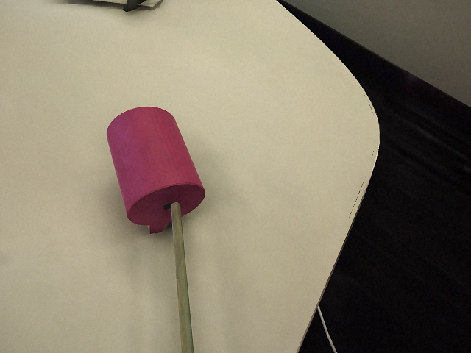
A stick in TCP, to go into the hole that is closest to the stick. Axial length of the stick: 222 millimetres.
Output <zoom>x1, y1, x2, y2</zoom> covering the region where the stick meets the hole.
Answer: <zoom>120, 170, 220, 270</zoom>
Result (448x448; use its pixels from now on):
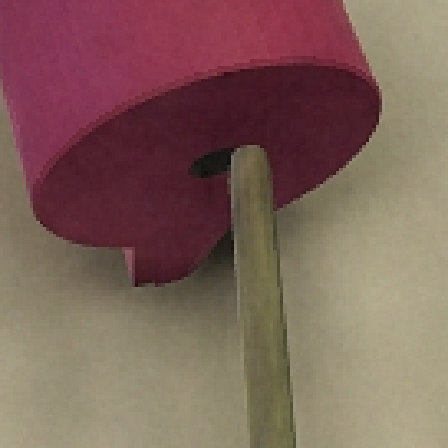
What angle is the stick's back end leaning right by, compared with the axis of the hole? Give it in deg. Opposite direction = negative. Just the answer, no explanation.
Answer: -13
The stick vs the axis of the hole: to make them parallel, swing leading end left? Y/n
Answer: Yes
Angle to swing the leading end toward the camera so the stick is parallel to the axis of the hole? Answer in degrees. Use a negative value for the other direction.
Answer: -1
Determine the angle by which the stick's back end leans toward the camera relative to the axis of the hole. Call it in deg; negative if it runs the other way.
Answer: -1
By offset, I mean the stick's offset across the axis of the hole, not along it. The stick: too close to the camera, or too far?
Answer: Too close
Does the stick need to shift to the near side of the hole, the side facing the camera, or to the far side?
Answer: far
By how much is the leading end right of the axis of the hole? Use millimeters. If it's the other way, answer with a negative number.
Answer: 3.7
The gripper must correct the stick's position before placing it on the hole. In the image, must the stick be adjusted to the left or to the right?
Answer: To the left
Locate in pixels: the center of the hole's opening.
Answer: (217, 162)
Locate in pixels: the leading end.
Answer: (248, 149)
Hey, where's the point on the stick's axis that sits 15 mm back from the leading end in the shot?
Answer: (258, 278)
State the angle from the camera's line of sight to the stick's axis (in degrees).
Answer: 66
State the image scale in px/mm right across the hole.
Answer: 8.9
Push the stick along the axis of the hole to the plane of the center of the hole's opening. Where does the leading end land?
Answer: (241, 132)
